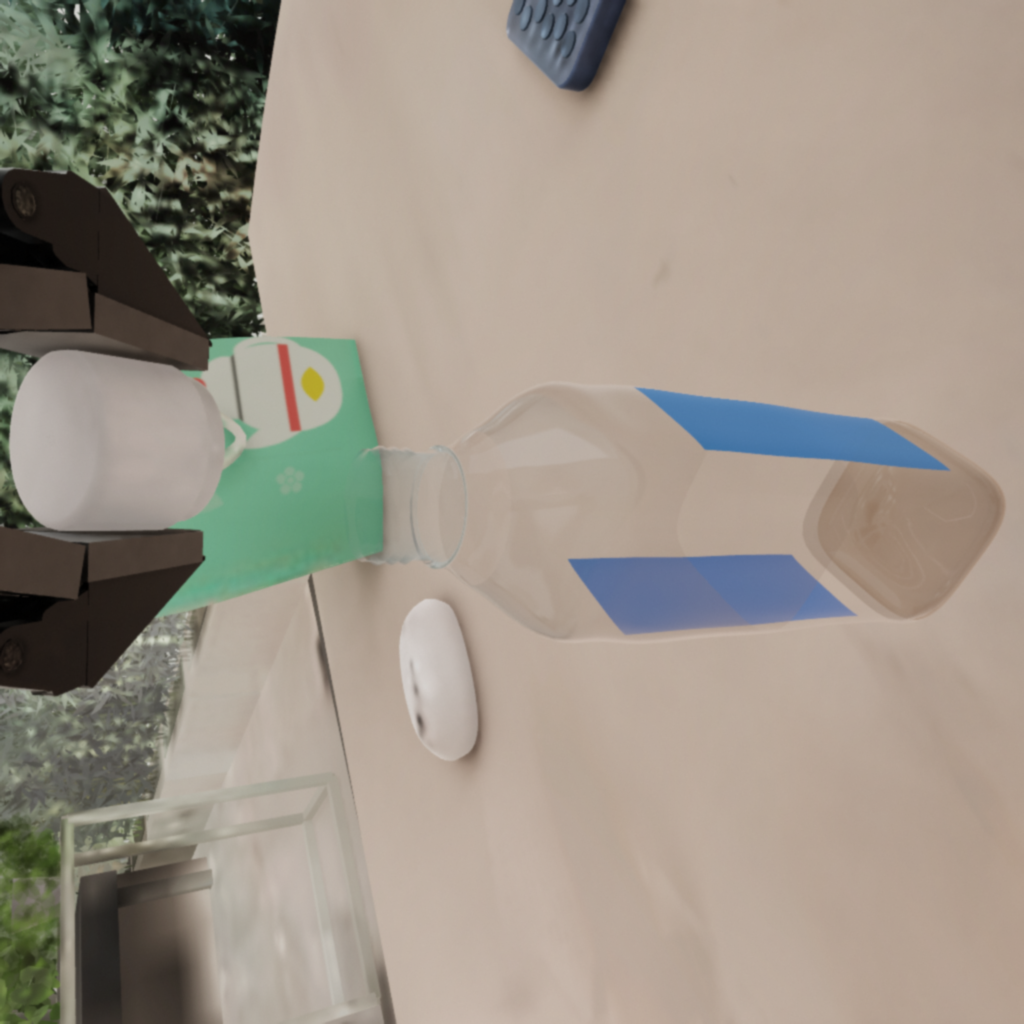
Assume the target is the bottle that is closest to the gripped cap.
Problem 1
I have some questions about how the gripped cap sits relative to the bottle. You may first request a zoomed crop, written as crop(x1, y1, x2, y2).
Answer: crop(0, 150, 560, 710)
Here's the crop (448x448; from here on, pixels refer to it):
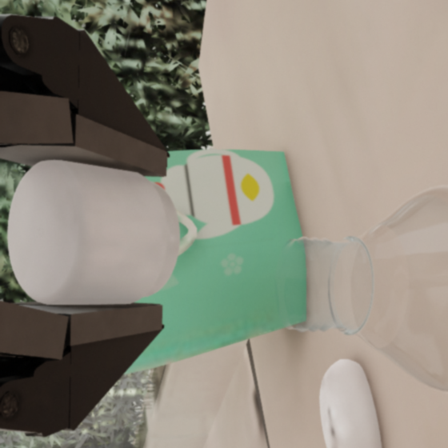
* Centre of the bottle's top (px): (297, 284)
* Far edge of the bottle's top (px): (281, 282)
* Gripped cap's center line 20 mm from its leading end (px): (62, 232)
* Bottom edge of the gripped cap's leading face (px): (141, 297)
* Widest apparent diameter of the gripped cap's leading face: 117 px
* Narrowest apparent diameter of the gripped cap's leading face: 72 px
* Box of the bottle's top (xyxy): [281, 236, 315, 331]
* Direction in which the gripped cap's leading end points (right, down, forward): [0.54, 0.00, 0.84]
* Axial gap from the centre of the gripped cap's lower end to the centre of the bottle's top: 40.3 mm
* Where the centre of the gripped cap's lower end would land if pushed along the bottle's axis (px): (297, 247)
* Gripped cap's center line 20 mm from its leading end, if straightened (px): (50, 233)
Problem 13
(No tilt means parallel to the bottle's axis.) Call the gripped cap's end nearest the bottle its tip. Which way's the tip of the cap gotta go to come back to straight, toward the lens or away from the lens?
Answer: Toward
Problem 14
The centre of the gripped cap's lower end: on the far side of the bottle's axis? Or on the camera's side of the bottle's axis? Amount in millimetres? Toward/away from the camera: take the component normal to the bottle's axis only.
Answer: Far side, 1.2 mm
